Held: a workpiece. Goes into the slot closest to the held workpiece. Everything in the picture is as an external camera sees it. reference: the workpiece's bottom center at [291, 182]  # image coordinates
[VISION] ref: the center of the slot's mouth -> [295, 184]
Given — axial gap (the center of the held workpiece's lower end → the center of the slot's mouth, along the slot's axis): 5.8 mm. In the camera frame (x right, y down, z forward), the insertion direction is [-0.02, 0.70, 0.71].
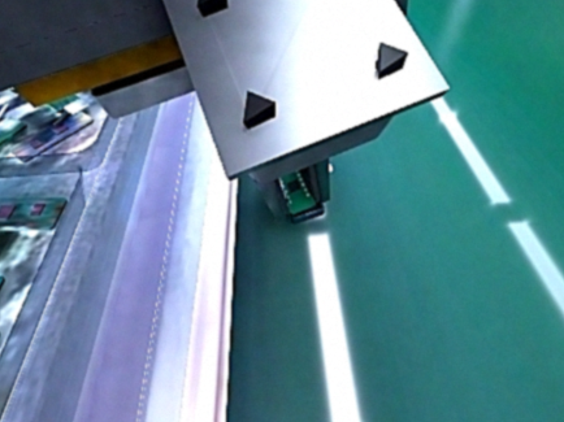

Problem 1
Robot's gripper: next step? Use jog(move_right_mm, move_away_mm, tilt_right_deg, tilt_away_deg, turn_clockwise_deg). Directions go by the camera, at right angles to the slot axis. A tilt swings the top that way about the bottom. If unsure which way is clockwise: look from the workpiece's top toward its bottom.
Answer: jog(1.6, 3.1, 9, 8, 0)
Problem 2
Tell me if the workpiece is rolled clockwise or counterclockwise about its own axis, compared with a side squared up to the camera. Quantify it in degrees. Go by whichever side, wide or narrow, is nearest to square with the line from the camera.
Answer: 7.3° counterclockwise
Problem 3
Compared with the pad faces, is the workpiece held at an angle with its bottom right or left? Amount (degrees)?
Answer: Can't tell exactly from this view: somewhere between 12.0° left and 30.0° right. A closer look or another angle would help.
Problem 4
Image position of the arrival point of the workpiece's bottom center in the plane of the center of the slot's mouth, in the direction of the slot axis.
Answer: [291, 190]
